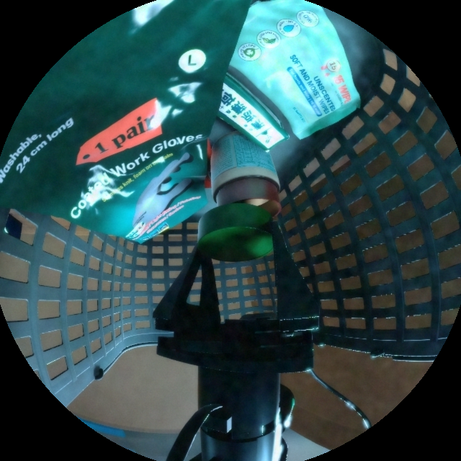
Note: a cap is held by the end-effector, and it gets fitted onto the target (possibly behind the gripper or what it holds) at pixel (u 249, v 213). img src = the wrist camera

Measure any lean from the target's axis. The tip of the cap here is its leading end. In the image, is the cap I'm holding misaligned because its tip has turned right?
Yes

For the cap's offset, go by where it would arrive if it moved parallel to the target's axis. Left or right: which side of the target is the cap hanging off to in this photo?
left

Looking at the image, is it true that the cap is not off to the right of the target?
Yes

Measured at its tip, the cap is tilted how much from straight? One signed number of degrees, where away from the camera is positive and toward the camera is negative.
+13°

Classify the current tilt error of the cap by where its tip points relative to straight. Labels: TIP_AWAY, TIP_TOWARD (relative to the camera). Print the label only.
TIP_AWAY
